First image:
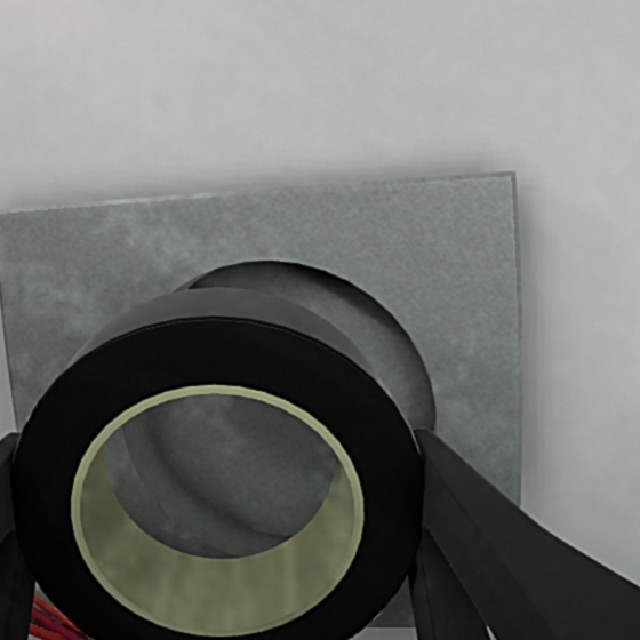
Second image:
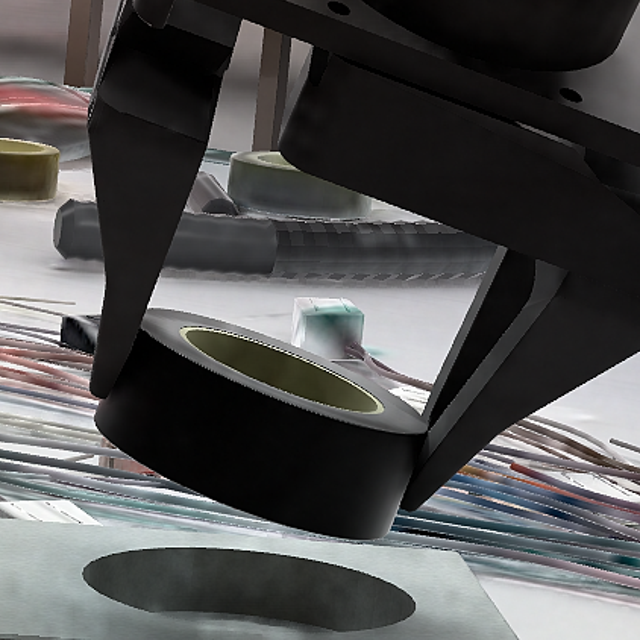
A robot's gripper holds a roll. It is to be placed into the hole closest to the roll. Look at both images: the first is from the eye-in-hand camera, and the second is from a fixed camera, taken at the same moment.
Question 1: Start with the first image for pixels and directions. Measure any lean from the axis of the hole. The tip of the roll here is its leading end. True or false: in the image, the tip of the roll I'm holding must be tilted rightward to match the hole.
True

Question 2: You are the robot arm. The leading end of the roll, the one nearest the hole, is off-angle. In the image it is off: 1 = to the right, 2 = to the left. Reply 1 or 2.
2

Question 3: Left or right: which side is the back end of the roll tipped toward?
Right

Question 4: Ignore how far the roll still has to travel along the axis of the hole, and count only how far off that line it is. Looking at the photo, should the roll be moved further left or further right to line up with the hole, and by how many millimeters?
Further right, 3.6 mm
